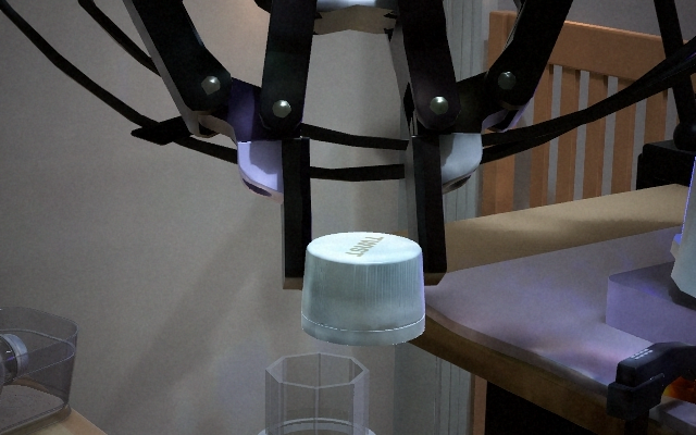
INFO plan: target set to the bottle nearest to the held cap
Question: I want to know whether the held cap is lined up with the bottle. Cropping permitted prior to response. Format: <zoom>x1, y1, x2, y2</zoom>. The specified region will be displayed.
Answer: <zoom>230, 95, 570, 435</zoom>
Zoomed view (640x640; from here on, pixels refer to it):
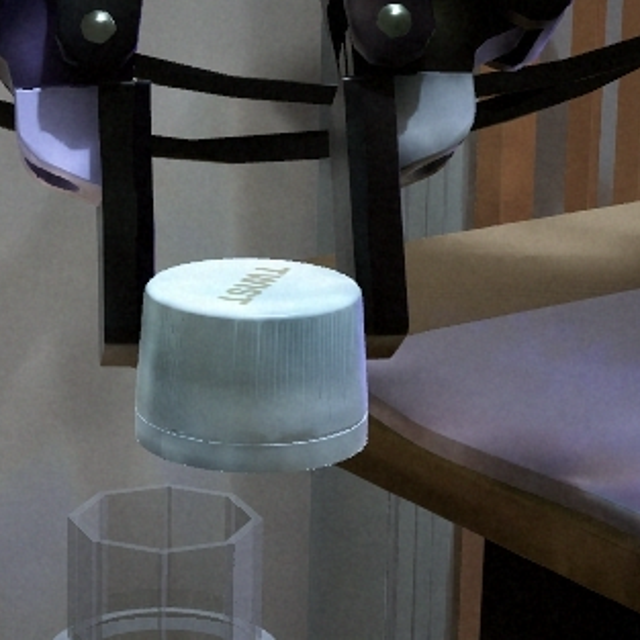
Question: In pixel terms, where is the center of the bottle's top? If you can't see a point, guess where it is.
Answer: (166, 517)
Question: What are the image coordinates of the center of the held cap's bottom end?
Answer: (251, 434)
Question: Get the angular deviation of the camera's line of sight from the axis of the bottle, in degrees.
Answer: 69
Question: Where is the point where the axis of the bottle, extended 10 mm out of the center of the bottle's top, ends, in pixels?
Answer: (166, 448)
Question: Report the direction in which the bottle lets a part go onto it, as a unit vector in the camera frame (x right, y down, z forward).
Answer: [-0.01, 0.97, 0.26]
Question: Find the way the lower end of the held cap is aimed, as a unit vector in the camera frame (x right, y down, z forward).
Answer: [-0.02, 0.97, 0.26]
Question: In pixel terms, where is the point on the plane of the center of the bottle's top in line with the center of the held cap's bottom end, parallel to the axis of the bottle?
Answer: (249, 501)
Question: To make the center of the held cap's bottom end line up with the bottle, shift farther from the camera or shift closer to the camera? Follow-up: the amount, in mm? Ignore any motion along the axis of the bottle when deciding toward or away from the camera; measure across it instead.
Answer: 6.5 mm closer
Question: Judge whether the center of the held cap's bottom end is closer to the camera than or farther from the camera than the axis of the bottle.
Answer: farther
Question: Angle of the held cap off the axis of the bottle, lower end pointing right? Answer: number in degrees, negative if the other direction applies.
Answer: 0
